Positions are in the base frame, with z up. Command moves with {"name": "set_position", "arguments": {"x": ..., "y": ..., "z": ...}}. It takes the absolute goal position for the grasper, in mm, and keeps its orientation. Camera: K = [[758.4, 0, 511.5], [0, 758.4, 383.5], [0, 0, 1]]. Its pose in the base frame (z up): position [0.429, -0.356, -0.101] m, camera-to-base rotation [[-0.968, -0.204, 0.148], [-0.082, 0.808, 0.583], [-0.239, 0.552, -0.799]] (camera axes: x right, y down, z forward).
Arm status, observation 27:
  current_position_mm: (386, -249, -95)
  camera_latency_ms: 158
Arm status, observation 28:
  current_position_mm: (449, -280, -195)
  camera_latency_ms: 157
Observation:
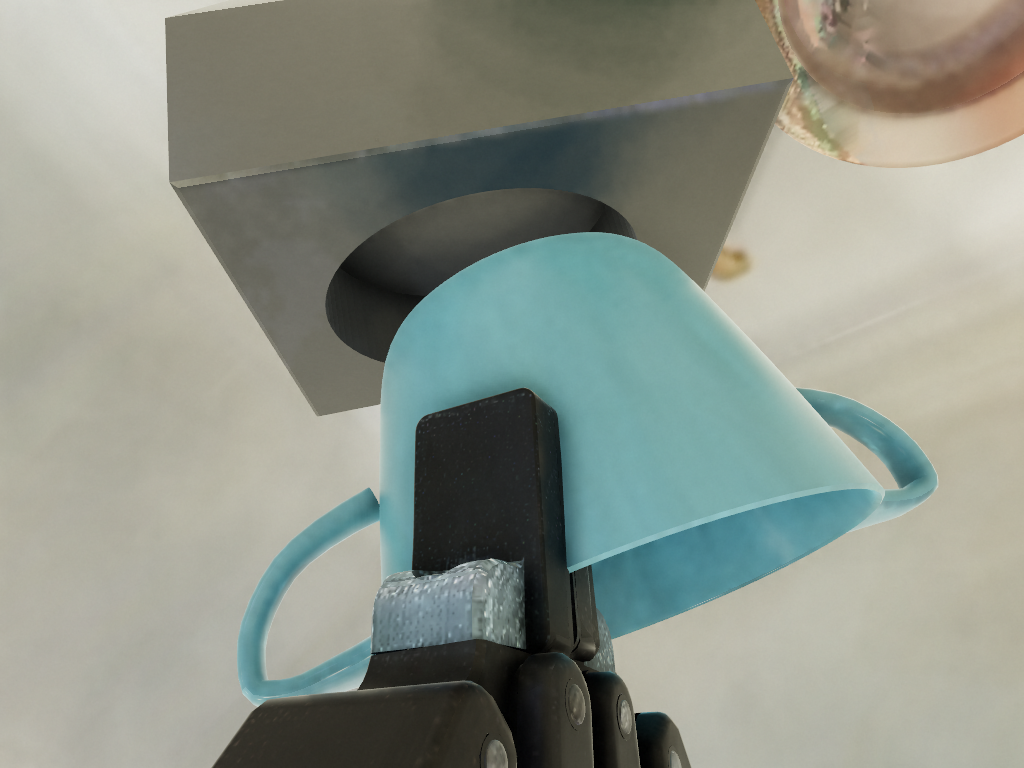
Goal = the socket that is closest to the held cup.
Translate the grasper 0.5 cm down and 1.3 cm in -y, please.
{"name": "set_position", "arguments": {"x": 449, "y": -293, "z": -200}}
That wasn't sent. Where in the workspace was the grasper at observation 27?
(386, -249, -95)
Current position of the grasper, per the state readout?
(449, -280, -195)
